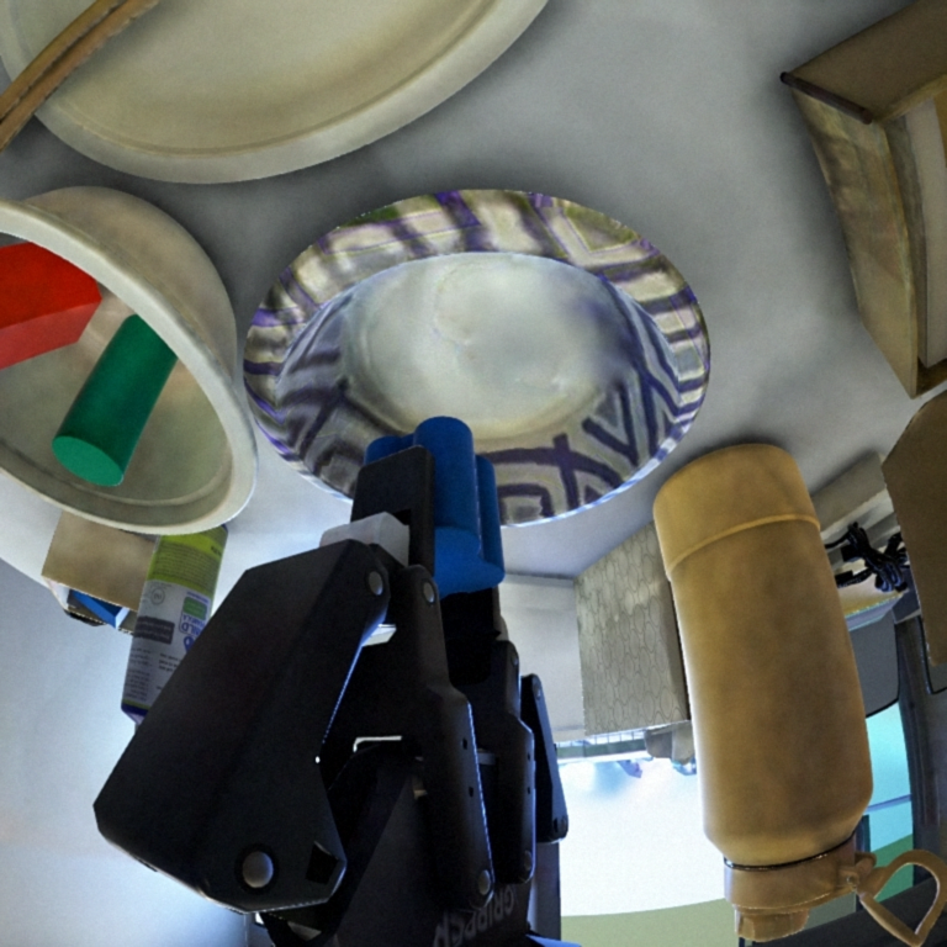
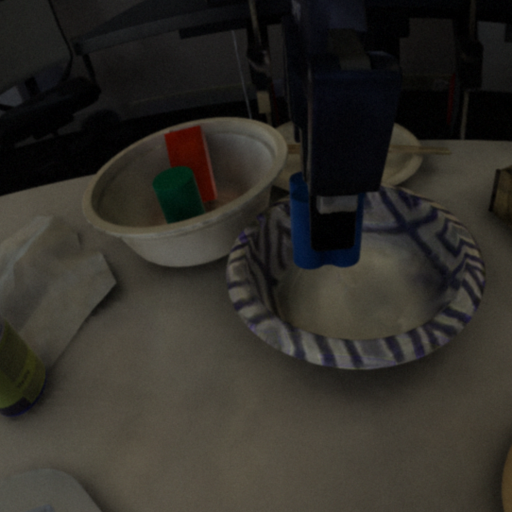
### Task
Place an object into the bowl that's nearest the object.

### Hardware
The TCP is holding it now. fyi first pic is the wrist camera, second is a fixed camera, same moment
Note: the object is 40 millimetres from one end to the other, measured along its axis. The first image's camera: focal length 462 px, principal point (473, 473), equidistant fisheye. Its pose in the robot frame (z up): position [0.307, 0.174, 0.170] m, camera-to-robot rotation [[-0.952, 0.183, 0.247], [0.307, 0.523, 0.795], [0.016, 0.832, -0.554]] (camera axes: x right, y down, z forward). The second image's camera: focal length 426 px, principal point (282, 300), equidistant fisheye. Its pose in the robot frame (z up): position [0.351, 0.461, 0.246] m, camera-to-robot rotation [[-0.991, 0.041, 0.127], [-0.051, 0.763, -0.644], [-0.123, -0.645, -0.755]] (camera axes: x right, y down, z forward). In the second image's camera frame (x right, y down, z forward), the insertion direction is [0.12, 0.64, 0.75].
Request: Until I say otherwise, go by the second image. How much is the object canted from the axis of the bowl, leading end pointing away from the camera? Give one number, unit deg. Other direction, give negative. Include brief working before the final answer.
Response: If it were straight, the object would be seen about 47° from end-on
It's seen about 54° from end-on
Its rear end leans 54 - 47 = 7° further from the camera, so its leading end points nearer to the camera
=> -7

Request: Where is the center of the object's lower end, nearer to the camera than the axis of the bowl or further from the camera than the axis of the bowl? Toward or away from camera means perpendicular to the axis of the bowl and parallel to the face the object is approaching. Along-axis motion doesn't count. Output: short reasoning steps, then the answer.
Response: The second image: leading end at (324, 248), bowl at (356, 248)
The first image: leading end at (430, 464), bowl at (478, 431)
Let g be the gap along the axis, d the offset away from the second image's camera, and s the offset to the right in the second image
s ≈ -17.7 mm
In the second image it looks -0.1 mm out along the axis: 0.73 g + 0.68 d + 0.03 s = -0.1
In the first image it looks 10.1 mm out along the axis: 0.78 g - 0.6 d - 0.16 s = 10.1
Solving: g = 5.4 mm, d = -5.1 mm
=> nearer

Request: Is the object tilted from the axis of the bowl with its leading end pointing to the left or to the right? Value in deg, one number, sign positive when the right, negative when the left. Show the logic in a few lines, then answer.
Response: Leading end at (324, 248)
10 mm back along its center line: (324, 233)
If it were straight, that would be at (323, 234)
The difference has a component of 1.2 px to the right
At about 1.85 px/mm, that's 1.2 / 1.85 = 0.6 mm
Its rear end leans asin(0.6 / 10) = 3° that way, so its leading end points to the left
=> -3

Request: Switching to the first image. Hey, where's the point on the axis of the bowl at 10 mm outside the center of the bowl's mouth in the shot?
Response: (479, 457)

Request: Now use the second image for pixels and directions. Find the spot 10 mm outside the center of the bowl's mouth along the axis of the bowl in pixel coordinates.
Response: (356, 235)

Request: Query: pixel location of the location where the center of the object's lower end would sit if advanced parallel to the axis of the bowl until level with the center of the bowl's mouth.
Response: (325, 255)

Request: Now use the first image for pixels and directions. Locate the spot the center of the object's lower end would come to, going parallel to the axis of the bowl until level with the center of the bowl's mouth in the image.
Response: (431, 451)

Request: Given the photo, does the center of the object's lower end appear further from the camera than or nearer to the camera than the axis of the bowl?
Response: further

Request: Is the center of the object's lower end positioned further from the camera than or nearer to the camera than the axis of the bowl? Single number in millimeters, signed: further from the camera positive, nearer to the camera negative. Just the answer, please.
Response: 10.5
